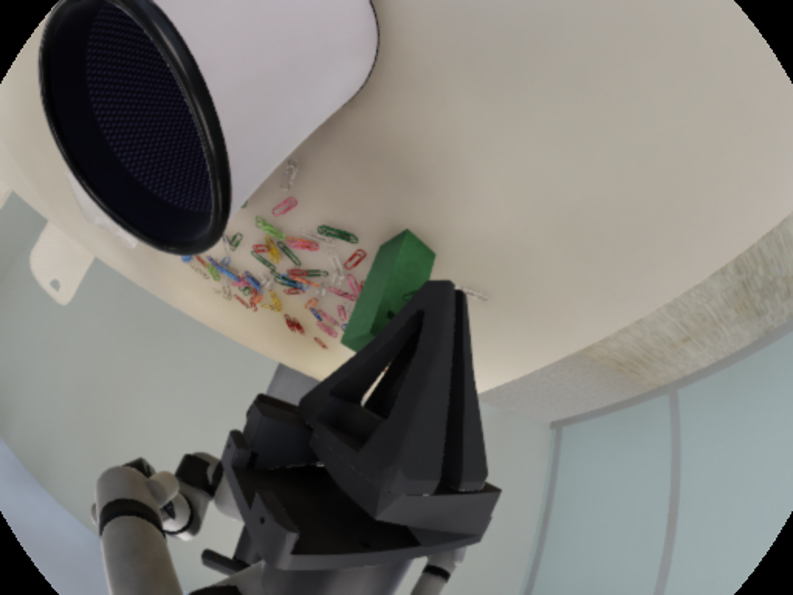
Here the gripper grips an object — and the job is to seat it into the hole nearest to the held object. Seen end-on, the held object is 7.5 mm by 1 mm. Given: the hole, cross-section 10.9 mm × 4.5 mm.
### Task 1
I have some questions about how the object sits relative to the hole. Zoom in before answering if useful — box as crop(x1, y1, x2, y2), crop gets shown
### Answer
crop(310, 220, 470, 380)
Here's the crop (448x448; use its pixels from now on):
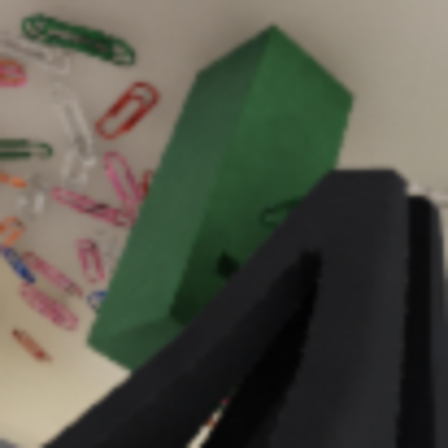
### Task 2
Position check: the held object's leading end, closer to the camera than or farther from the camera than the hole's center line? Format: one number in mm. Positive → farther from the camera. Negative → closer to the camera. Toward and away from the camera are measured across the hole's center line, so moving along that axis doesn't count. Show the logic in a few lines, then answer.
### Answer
Leading end at (265, 224), hole at (240, 276)
Gap along the axis ≈ 10.8 mm
Pushed straight in, it lands at (225, 240)
Its miss has a component of 1.5 px closer to the camera
Scale that way ≈ 4.14 px/mm
Offset = 1.5 / 4.14 = 0.4 mm
=> -0.4
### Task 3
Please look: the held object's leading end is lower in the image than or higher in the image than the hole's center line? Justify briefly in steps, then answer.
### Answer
Leading end at (265, 224), hole at (240, 276)
Gap along the axis ≈ 10.8 mm
Pushed straight in, it lands at (225, 240)
Its miss has a component of 39.1 px up in the image
Scale that way ≈ 5.64 px/mm
Offset = 39.1 / 5.64 = 6.9 mm
=> higher
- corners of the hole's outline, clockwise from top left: (221, 250), (265, 281), (259, 302), (214, 271)
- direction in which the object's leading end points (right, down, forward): [-0.70, 0.22, 0.68]
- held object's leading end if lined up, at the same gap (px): (281, 261)
